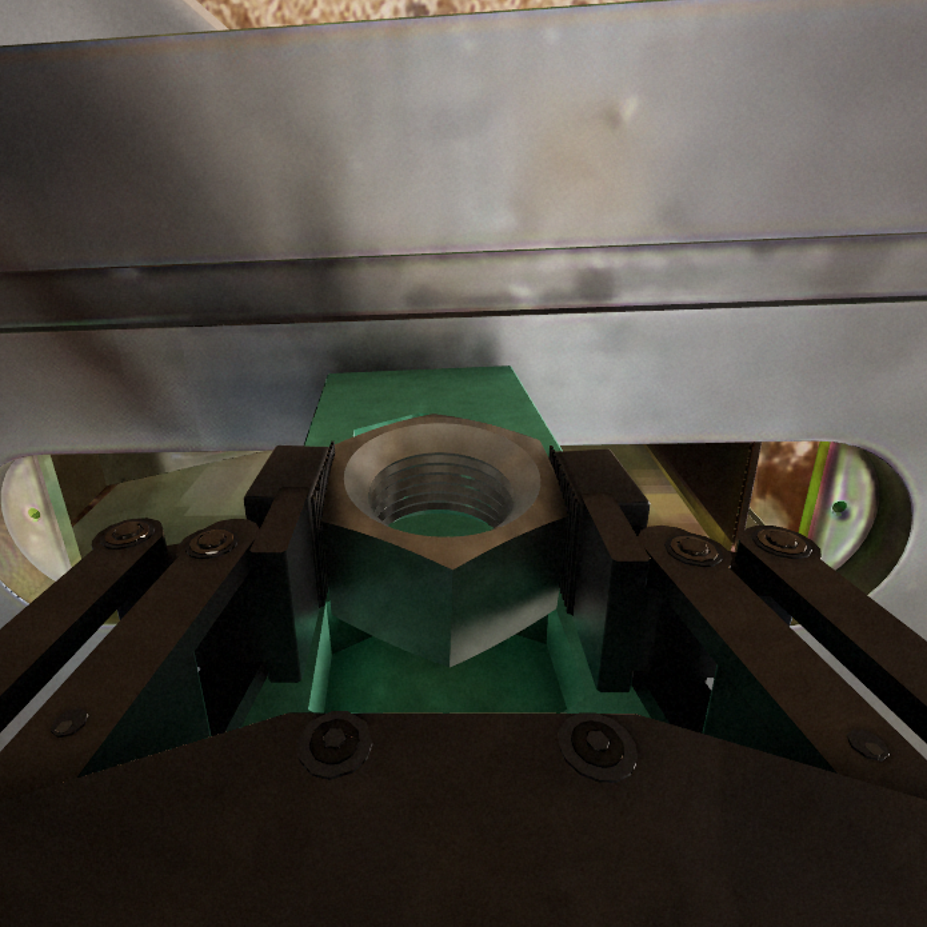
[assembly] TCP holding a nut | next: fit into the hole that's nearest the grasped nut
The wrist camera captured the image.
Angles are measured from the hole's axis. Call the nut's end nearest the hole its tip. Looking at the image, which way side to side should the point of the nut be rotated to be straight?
Right
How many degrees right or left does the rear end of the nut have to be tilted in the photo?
2° left.
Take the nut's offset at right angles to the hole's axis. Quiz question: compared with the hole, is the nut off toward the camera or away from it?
Away from it
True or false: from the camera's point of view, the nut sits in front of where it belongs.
False
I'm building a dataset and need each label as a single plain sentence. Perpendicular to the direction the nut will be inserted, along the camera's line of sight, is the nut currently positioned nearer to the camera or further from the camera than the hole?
It is positioned further from the camera.
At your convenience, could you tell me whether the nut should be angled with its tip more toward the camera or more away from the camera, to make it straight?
Toward
